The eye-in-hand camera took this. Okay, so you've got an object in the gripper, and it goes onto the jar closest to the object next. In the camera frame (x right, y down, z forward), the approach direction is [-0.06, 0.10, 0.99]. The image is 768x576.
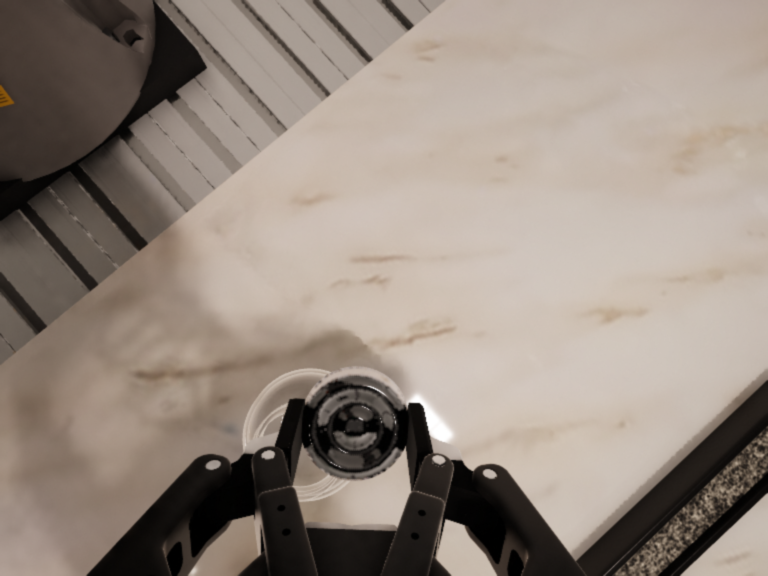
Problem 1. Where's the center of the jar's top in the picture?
(297, 454)

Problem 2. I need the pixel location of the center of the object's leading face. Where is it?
(355, 418)

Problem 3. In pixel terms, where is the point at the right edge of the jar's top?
(344, 453)

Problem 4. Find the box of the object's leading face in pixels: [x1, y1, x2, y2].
[302, 366, 407, 469]

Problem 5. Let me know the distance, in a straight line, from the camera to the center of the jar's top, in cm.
23.5 cm

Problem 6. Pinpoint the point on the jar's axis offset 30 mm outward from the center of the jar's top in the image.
(287, 474)

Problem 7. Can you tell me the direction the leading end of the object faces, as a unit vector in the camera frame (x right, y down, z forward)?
[-0.06, -0.05, 1.00]

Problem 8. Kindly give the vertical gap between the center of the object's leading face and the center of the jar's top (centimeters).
0.83 cm

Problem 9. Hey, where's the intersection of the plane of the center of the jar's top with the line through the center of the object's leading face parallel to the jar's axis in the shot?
(355, 414)

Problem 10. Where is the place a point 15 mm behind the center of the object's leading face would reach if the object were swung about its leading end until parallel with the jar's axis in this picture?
(355, 424)

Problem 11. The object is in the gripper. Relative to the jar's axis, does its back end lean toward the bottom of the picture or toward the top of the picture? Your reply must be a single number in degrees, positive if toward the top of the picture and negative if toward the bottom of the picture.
-9

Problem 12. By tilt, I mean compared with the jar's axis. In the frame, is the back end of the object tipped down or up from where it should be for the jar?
down

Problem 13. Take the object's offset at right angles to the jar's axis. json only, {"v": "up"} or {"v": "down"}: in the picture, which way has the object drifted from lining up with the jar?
{"v": "up"}

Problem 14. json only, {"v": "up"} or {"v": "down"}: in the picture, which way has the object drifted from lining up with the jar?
{"v": "up"}

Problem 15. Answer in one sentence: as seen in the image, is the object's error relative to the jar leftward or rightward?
Its error is rightward.

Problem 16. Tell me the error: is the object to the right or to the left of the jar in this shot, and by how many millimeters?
To the right, 29.5 millimeters
